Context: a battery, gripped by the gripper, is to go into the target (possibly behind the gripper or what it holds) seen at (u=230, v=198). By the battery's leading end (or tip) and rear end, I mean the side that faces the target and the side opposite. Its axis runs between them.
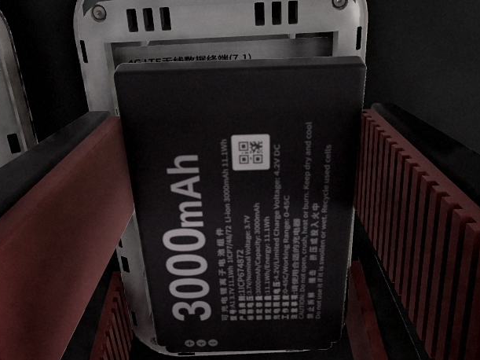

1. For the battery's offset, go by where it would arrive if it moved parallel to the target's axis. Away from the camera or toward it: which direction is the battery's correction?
Toward the camera.
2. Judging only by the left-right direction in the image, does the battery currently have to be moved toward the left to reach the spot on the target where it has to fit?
Yes
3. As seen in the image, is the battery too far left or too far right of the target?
Too far right
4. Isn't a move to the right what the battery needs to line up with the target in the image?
No
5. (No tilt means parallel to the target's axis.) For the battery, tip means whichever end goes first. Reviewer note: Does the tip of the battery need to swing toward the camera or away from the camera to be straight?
The tip needs to swing 3° away from the camera.
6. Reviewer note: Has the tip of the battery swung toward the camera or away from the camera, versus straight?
The tip has swung 3° toward the camera.
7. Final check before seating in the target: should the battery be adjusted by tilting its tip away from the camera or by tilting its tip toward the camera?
It should be adjusted by tilting its tip 3° away from the camera.
